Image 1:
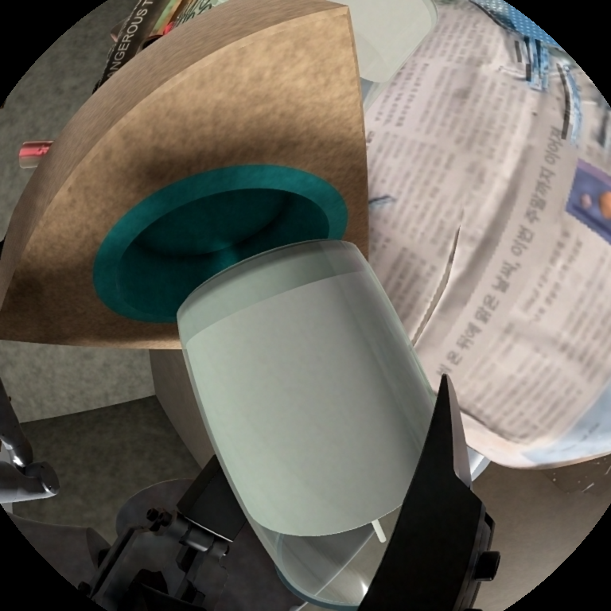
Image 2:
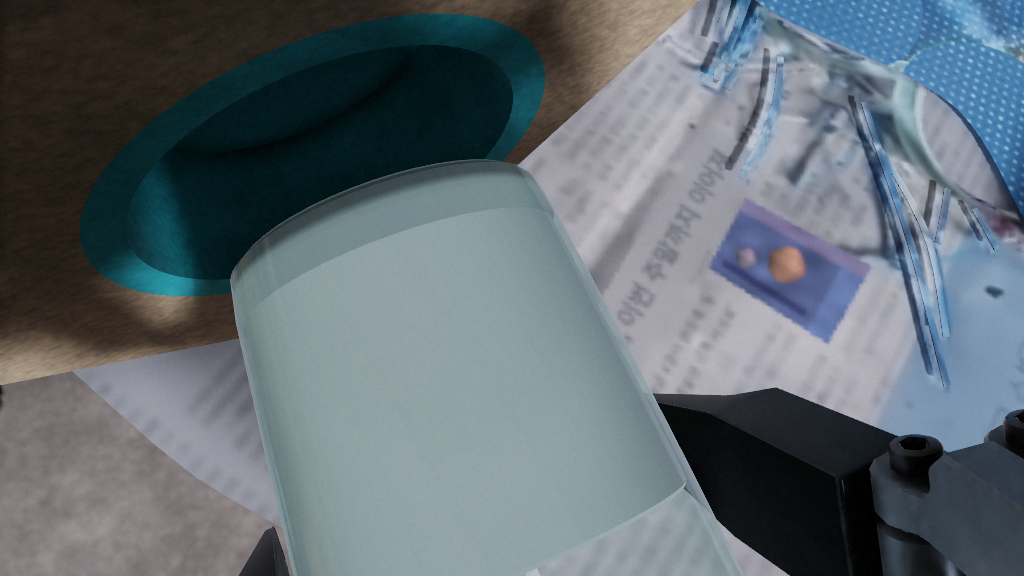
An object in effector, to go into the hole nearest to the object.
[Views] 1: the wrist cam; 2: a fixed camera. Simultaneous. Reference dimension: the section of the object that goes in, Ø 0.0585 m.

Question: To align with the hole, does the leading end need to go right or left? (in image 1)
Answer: Left
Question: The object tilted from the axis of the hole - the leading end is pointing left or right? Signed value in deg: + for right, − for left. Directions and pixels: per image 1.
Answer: -1
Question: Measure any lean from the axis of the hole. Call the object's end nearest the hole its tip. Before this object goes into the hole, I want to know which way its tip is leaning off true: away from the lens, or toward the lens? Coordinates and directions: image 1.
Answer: Toward the lens
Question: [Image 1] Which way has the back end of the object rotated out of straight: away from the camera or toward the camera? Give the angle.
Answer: Away from the camera, 6°
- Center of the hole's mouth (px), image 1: (227, 270)
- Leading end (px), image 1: (268, 285)
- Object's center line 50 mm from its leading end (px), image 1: (335, 446)
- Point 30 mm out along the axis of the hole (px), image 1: (262, 371)
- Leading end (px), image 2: (387, 231)
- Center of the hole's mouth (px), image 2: (335, 178)
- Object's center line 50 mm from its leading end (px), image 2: (493, 517)
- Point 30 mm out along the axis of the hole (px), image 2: (414, 344)
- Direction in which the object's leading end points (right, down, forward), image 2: [-0.36, -0.91, 0.18]
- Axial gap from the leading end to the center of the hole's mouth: 8 mm
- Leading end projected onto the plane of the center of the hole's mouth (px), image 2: (366, 189)
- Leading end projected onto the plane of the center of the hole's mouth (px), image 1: (258, 260)
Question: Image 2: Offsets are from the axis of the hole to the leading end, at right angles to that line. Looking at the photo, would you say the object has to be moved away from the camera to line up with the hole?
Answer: No
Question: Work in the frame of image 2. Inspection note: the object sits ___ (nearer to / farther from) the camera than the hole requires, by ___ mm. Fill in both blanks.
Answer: Farther from, 9 mm
